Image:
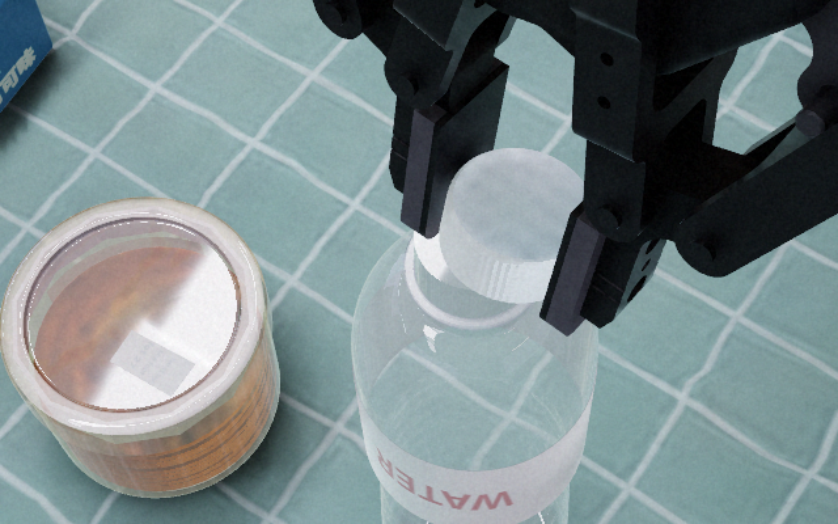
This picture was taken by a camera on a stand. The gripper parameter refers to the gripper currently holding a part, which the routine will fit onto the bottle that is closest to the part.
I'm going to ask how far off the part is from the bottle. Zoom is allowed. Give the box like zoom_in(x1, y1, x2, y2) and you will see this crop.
zoom_in(340, 80, 670, 410)
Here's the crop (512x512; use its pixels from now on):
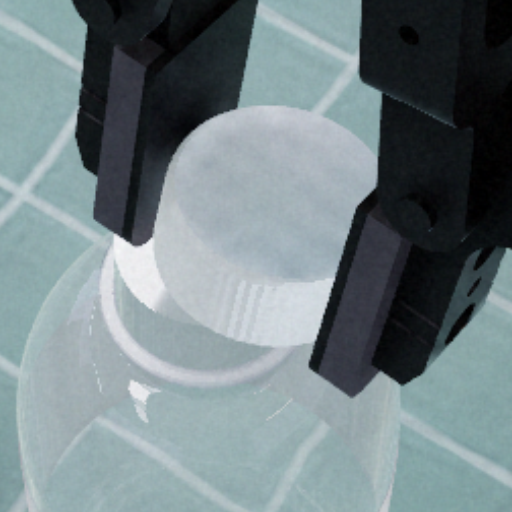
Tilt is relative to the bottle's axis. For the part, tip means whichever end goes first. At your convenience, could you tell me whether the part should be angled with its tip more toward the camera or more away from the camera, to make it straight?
Away
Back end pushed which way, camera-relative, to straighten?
Toward the camera.
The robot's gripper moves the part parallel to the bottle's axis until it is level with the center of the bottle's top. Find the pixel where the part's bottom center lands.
(265, 270)
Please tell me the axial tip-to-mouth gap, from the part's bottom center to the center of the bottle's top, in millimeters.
4.8
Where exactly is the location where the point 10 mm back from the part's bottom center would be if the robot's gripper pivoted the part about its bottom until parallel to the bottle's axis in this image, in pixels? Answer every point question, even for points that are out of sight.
(267, 216)
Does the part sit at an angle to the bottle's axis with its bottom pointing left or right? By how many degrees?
7 degrees left
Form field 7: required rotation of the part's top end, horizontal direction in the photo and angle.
Left, 7°
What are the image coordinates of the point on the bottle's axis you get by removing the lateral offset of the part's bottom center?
(207, 222)
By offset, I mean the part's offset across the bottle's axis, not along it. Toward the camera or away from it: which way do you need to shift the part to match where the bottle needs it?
Away
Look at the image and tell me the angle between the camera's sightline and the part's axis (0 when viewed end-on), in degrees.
38
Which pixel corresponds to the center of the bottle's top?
(207, 240)
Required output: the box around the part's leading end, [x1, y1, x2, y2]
[152, 164, 378, 347]
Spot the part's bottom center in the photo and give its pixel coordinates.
(265, 253)
